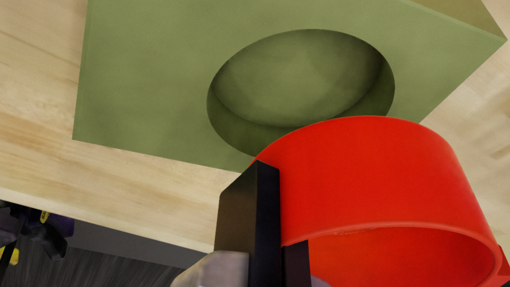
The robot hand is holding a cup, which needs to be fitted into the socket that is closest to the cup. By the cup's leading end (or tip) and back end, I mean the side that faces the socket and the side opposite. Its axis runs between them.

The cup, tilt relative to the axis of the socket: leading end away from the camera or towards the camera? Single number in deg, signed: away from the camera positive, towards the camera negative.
1

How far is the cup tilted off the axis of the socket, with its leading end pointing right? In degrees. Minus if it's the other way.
1

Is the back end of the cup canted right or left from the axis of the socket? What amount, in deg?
left, 1°

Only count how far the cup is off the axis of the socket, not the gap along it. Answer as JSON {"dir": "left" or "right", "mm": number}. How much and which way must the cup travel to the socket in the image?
{"dir": "left", "mm": 11}

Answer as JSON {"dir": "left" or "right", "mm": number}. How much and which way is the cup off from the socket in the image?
{"dir": "right", "mm": 11}
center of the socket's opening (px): [299, 106]
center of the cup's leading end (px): [344, 182]
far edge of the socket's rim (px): [311, 159]
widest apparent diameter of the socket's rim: 190 px
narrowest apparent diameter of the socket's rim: 130 px
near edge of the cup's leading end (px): [336, 114]
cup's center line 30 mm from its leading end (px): [360, 267]
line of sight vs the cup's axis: 57°
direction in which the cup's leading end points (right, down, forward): [-0.02, -0.77, 0.63]

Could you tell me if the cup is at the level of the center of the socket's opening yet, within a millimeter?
no
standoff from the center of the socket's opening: 36 mm
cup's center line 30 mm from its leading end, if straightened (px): [362, 267]
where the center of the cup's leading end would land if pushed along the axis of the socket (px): [328, 105]
